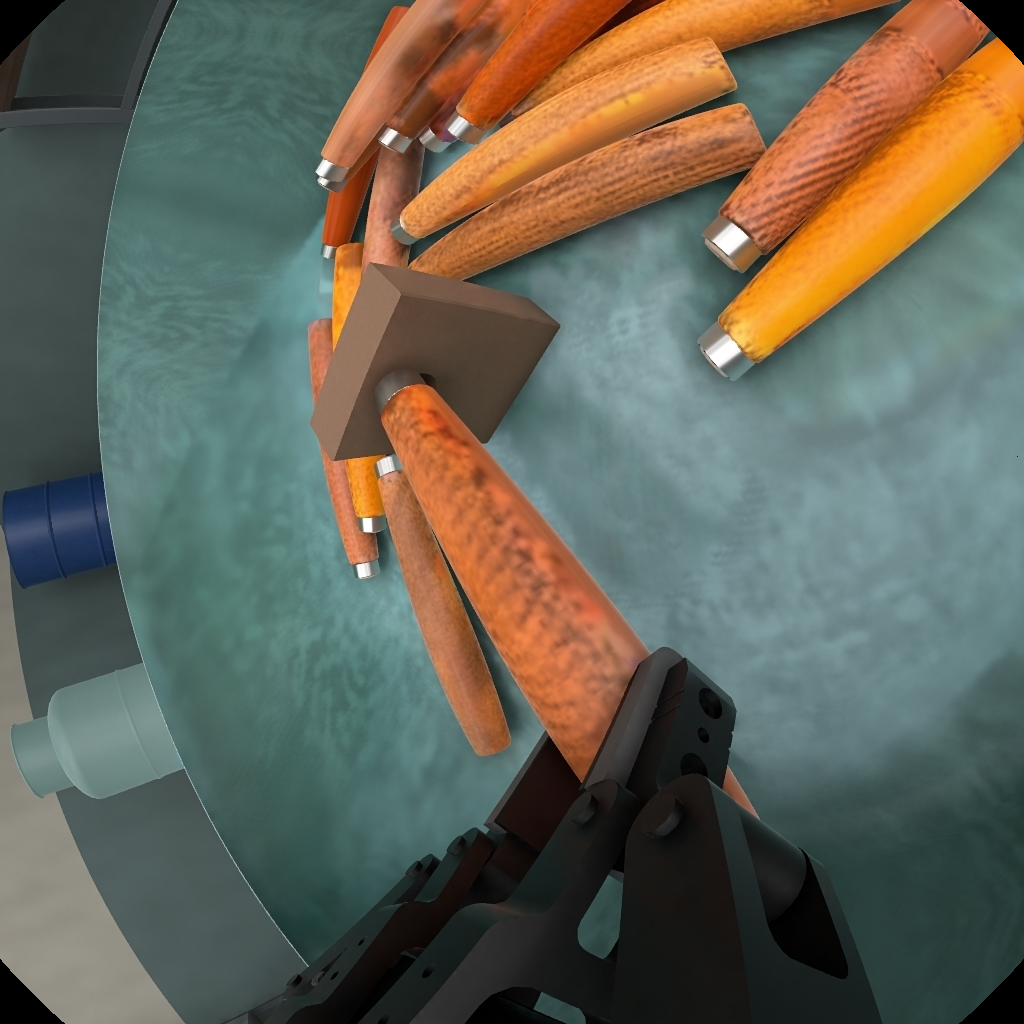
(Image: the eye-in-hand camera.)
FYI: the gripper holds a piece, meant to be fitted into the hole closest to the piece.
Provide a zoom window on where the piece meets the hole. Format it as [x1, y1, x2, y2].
[300, 310, 530, 540]
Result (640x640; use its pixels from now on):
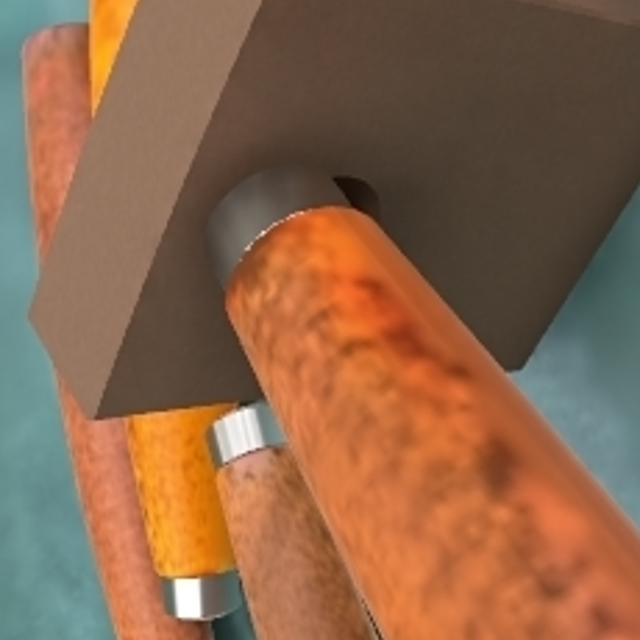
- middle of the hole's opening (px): (314, 239)
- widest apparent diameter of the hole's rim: 156 px
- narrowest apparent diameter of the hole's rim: 95 px
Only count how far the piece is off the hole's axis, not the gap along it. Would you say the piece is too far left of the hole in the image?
Yes
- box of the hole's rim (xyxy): [245, 176, 380, 300]
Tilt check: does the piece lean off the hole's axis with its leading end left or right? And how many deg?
right, 4°
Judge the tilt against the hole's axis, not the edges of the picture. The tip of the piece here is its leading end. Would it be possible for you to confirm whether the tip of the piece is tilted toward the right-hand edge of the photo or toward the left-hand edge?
It is tilted toward the right-hand edge.
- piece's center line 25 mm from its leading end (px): (358, 356)
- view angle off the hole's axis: 52°
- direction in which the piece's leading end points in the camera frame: [-0.52, -0.75, 0.41]
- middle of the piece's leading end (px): (268, 216)
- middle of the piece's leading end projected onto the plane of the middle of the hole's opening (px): (261, 207)
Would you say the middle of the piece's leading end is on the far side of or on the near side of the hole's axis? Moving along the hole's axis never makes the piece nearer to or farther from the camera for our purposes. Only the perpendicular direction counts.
near side
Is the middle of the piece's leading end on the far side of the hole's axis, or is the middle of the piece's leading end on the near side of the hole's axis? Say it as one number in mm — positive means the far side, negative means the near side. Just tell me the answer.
-11
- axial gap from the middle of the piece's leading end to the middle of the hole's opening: 2 mm
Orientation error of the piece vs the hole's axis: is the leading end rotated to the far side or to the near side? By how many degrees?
far side, 5°
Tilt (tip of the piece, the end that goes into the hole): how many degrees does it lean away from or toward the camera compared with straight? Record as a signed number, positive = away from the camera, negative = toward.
5°
